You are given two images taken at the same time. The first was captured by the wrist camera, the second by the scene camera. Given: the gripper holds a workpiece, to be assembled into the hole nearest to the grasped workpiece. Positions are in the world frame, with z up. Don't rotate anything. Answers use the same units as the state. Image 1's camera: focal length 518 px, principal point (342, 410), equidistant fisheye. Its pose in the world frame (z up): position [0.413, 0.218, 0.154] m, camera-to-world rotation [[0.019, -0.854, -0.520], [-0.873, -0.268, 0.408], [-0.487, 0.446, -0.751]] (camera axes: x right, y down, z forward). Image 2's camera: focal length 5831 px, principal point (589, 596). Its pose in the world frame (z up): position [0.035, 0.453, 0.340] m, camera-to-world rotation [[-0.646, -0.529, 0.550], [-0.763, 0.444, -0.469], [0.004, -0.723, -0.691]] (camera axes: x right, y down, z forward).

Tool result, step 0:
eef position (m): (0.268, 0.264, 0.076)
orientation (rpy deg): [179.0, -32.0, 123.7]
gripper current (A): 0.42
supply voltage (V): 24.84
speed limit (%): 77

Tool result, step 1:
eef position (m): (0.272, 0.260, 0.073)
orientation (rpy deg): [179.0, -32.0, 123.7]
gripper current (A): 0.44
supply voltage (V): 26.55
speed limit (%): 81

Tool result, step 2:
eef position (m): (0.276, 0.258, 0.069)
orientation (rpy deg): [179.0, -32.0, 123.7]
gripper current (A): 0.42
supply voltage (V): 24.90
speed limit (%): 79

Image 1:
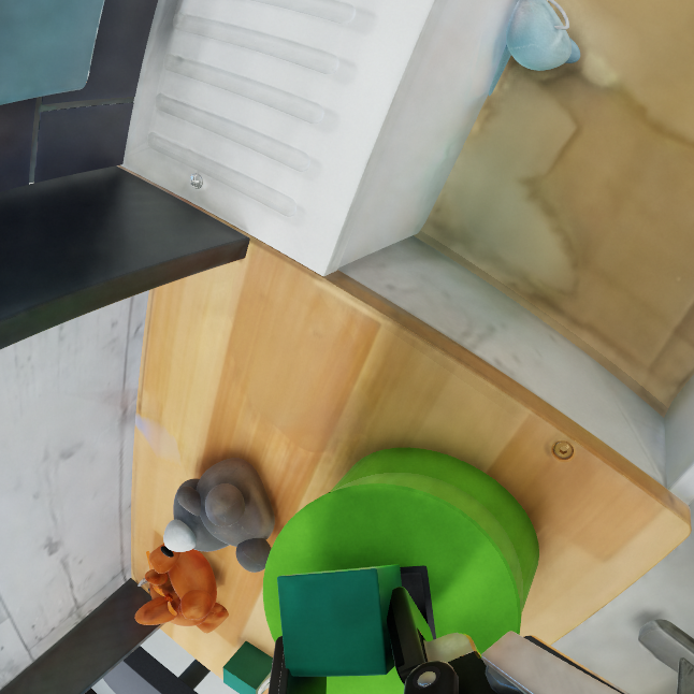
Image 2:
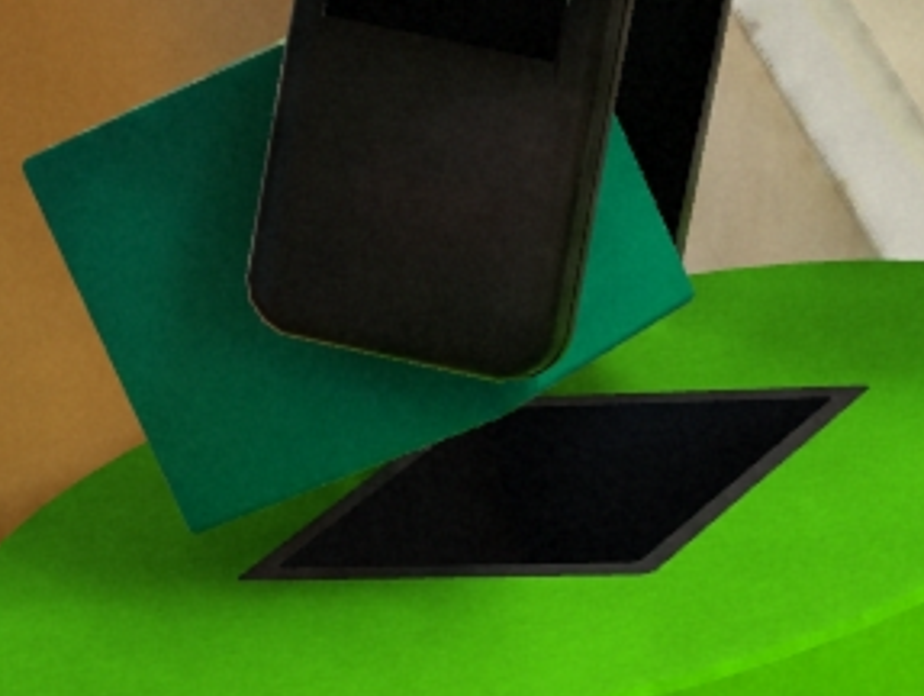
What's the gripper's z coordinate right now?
0.069 m

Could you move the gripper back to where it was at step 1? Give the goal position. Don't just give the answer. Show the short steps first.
Now at (0.276, 0.258, 0.069)
Move by (-0.004, 0.002, 0.004)
x: 0.276 - 0.004 = 0.272
y: 0.258 + 0.002 = 0.260
z: 0.069 + 0.004 = 0.073
Answer: (0.272, 0.260, 0.073)

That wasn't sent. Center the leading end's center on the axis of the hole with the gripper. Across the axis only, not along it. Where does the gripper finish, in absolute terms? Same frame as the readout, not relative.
(0.274, 0.252, 0.070)
